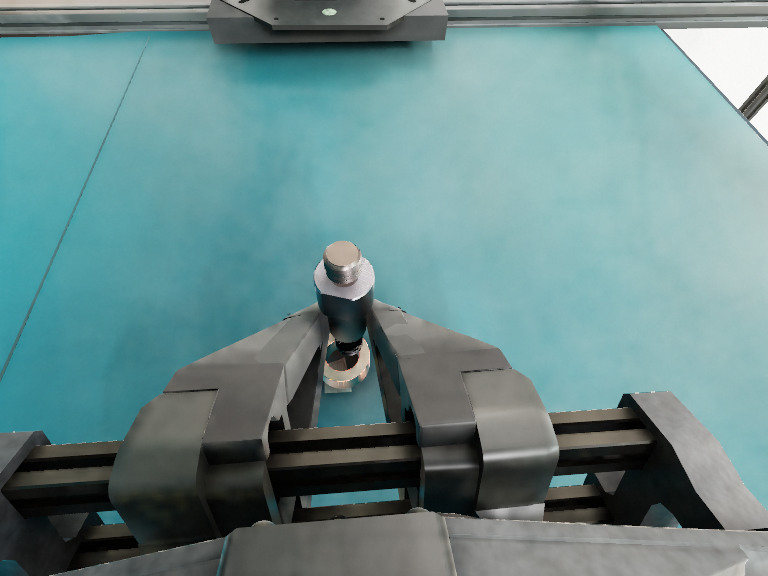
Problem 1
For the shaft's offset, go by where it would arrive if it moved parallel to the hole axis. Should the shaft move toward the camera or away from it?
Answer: toward

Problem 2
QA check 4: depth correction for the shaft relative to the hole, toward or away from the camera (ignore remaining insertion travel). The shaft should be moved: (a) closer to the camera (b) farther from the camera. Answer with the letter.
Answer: a

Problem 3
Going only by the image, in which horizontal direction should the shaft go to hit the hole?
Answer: Leftward
